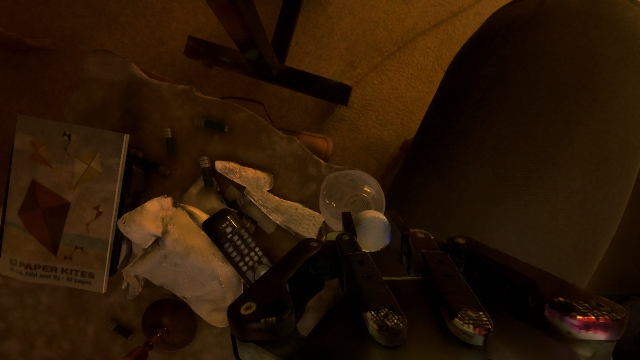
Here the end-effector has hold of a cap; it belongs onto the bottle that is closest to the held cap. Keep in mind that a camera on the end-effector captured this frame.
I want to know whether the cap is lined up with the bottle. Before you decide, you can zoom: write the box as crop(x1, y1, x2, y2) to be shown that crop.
crop(310, 170, 410, 270)
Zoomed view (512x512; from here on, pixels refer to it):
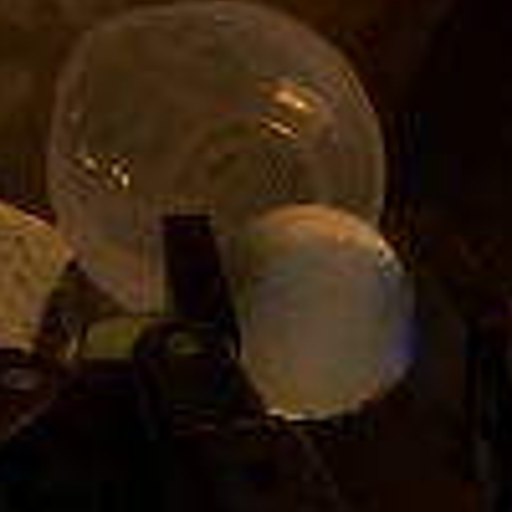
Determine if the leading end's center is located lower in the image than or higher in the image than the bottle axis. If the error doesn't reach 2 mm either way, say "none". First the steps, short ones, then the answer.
Leading end at (303, 297), bottle at (257, 210)
Gap along the axis ≈ 9.6 mm
Pushed straight on, it lands at (289, 281)
Its miss has a component of 70.3 px down in the image
Scale that way ≈ 6.39 px/mm
Offset = 70.3 / 6.39 = 11.0 mm
Answer: lower
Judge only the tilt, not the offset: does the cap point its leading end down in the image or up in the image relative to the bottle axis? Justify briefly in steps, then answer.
Leading end at (303, 297)
10 mm back along its center line: (317, 331)
If it were straight, that would be at (319, 315)
The difference has a component of 15.6 px down in the image
At about 7.16 px/mm, that's 15.6 / 7.16 = 2.2 mm
Its back end leans asin(2.2 / 10) = 13° that way, so its leading end points up in the image
Answer: up
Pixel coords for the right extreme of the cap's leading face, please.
(403, 298)
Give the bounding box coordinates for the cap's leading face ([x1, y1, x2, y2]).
[203, 205, 403, 385]
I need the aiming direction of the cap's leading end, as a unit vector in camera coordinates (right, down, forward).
[0.02, -0.26, 0.97]
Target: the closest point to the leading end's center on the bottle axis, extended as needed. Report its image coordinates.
(268, 222)
